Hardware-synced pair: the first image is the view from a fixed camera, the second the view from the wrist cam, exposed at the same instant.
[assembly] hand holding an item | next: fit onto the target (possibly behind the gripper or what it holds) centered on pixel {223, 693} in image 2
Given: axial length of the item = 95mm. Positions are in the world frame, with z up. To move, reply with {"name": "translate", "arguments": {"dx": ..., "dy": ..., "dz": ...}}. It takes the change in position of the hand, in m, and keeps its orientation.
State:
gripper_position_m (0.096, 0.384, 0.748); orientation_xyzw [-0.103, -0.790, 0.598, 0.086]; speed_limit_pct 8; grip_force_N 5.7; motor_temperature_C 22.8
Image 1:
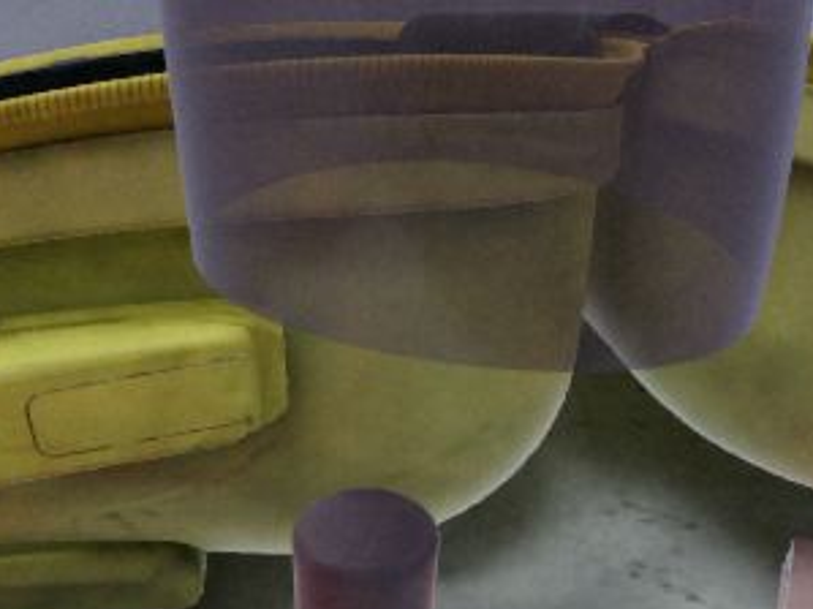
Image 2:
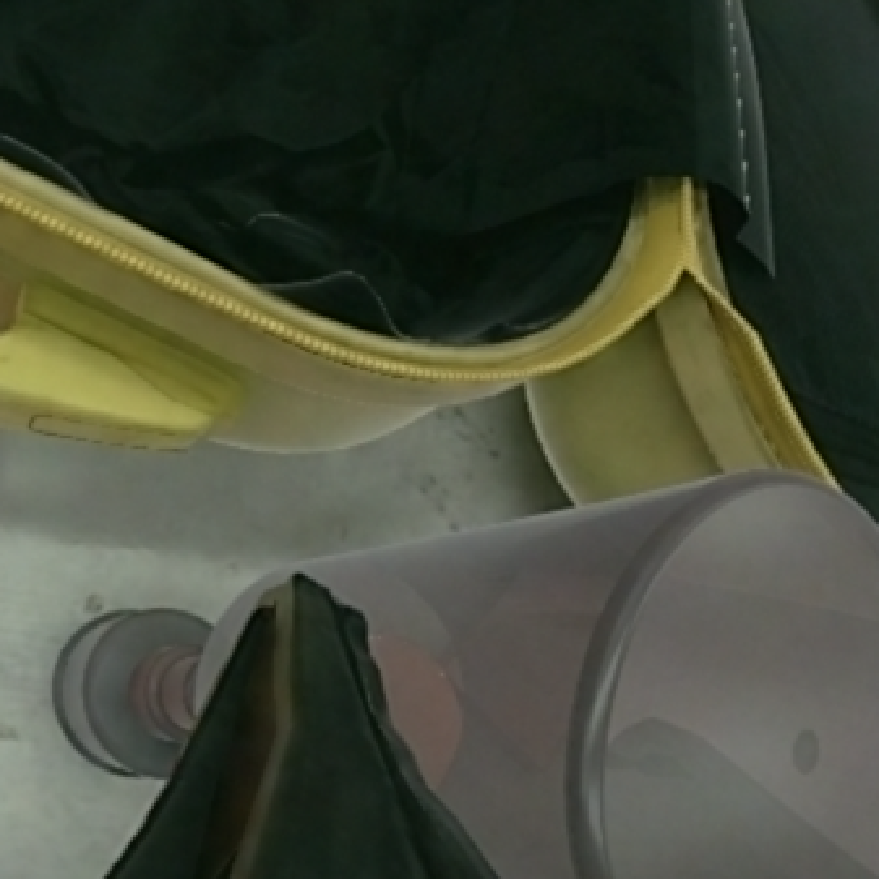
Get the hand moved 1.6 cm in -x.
{"name": "translate", "arguments": {"dx": -0.016, "dy": 0.000, "dz": 0.000}}
